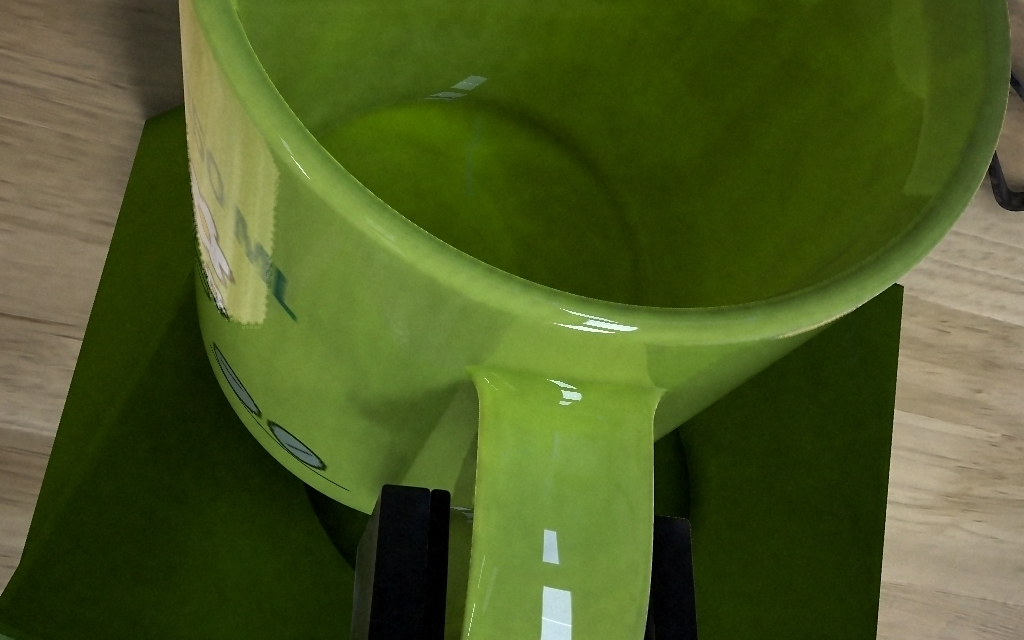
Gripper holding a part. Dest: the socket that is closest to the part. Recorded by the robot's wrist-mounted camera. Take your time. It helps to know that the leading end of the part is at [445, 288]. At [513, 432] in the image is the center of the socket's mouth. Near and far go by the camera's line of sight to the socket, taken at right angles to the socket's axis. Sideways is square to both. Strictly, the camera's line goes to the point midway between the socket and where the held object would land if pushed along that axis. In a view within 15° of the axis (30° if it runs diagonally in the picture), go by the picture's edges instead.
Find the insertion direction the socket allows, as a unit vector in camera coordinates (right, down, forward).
[-0.29, 0.52, 0.81]

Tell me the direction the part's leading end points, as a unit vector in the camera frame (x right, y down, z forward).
[-0.25, 0.35, 0.91]

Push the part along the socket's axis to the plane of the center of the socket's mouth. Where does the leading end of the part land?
[405, 376]

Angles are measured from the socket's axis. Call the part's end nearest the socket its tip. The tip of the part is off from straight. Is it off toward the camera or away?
away

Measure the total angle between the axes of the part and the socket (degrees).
12
